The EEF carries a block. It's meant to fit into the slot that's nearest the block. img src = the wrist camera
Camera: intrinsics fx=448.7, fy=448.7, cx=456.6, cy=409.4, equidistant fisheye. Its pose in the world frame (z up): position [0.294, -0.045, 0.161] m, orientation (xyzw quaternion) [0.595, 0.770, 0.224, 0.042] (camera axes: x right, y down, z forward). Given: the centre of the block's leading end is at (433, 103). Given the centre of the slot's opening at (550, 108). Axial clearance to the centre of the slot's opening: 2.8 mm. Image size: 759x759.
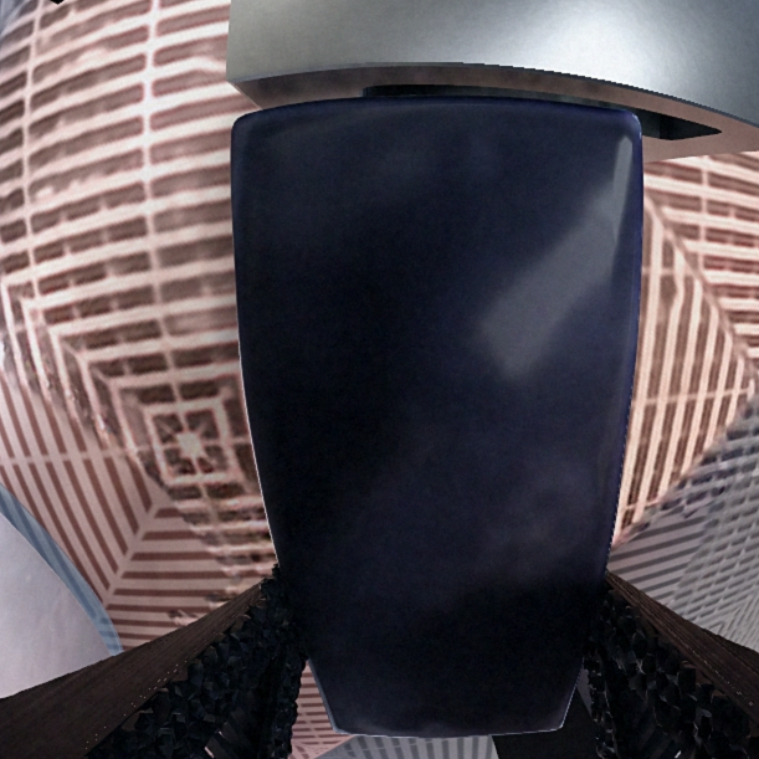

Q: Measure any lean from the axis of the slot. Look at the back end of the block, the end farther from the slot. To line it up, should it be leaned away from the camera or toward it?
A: Away
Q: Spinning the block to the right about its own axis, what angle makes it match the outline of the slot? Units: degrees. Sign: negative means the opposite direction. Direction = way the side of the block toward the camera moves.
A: 8
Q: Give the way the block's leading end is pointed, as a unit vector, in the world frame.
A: [-0.96, -0.28, -0.09]
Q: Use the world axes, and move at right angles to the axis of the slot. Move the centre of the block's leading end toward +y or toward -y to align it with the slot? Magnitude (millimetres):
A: 22.4 mm +y
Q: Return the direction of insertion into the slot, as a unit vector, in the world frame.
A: [-0.95, -0.30, 0.00]
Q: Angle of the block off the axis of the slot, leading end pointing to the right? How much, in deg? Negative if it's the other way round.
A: 0
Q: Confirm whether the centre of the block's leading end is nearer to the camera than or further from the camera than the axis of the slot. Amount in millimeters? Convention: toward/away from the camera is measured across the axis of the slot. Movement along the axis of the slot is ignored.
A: 14.0 mm nearer
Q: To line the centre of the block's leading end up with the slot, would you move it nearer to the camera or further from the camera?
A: further
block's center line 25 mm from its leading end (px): (434, 249)
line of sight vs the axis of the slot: 75°
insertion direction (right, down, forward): [-0.01, -0.91, -0.41]
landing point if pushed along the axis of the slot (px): (433, 87)
